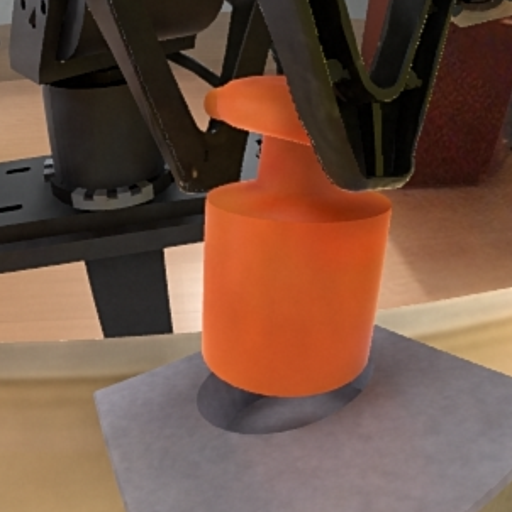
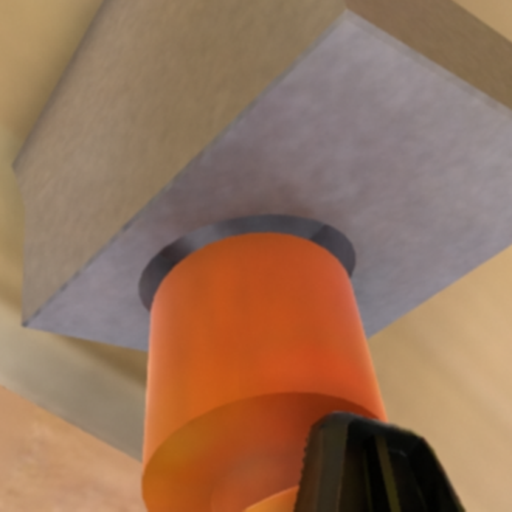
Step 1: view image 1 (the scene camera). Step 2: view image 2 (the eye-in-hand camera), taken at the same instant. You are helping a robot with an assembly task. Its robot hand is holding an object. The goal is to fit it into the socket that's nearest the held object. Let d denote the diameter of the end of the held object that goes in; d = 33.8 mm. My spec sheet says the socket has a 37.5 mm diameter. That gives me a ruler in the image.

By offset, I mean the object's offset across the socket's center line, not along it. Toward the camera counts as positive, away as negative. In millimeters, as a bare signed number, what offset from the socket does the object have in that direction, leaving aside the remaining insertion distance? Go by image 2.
2
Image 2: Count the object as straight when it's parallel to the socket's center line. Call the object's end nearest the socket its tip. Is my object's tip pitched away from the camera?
Yes.
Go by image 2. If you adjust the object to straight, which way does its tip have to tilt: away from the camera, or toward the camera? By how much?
Toward the camera, 16 degrees
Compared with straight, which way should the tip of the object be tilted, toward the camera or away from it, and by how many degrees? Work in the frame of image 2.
Toward the camera, 16°
